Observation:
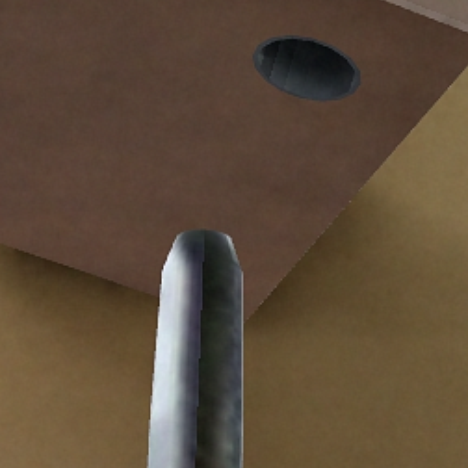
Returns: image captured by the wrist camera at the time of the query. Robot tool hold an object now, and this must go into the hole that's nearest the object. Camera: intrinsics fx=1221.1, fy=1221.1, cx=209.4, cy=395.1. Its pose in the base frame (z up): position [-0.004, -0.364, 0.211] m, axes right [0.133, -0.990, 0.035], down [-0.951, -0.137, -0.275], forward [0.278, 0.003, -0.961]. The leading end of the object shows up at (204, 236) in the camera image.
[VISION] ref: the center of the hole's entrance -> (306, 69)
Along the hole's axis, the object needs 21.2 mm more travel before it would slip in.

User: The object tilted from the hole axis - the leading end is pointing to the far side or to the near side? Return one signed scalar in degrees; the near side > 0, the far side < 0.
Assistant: -1
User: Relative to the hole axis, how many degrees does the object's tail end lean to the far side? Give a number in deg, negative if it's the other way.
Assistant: -1
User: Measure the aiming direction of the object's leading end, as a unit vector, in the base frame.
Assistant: [1.00, 0.10, -0.01]
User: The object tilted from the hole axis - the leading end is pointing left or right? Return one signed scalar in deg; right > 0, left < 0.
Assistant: -13
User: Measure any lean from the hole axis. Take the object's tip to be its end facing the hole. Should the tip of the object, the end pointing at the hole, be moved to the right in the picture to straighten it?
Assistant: Yes
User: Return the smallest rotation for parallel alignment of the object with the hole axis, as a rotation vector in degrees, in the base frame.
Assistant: [0, -1, -13]
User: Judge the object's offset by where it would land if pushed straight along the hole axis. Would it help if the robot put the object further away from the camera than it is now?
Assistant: No
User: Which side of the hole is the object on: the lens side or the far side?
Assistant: the far side
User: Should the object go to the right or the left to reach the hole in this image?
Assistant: The right
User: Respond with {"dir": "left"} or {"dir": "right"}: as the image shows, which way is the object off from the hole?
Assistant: {"dir": "left"}
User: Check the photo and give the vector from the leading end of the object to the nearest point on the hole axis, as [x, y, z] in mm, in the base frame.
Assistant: [-0.7, -5.6, 1.6]
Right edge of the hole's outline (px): (355, 84)
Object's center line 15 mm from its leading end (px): (198, 373)
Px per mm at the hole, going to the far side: 5.0
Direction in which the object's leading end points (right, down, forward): [0.03, -0.96, 0.29]
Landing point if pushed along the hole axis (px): (255, 64)
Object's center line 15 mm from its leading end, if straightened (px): (164, 368)
